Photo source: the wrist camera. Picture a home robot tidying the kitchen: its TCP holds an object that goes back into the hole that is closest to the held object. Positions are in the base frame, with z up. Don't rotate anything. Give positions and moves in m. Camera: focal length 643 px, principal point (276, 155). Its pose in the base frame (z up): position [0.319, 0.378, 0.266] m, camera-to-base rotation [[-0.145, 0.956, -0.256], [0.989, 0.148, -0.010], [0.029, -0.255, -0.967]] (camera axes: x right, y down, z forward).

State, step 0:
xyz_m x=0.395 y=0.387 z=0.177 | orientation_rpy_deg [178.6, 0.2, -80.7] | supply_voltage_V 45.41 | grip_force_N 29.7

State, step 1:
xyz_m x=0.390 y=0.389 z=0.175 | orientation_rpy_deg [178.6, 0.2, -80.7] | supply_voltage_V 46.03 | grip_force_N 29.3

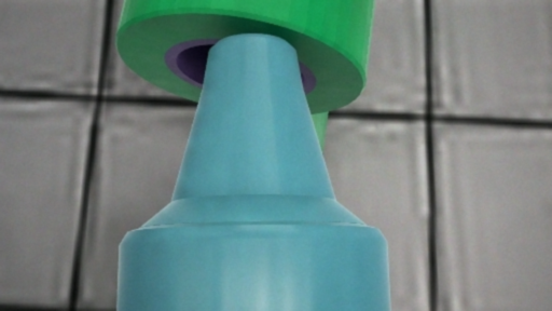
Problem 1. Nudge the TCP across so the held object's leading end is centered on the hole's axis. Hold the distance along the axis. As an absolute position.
x=0.390 y=0.387 z=0.161
